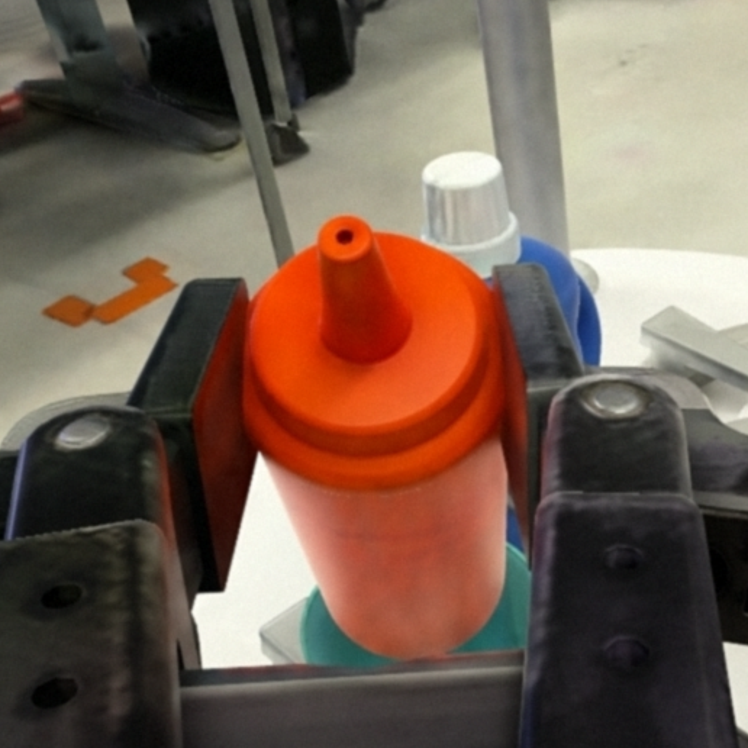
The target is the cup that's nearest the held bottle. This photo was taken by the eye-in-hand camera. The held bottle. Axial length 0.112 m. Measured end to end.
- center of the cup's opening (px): (423, 611)
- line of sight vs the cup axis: 43 degrees
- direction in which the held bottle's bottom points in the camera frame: [-0.01, 0.44, 0.90]
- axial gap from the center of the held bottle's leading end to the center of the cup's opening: 0.0112 m
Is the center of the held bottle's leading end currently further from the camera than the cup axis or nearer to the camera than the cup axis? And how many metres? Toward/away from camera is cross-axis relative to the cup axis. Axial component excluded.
further, 0.0005 m
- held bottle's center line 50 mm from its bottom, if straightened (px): (368, 357)
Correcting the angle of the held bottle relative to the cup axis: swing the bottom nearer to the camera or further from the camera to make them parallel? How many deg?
nearer, 27 degrees
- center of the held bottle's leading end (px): (413, 570)
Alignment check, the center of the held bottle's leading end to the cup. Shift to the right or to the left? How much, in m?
right, 0.0002 m
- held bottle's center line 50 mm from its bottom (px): (393, 468)
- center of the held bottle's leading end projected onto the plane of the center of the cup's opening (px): (421, 609)
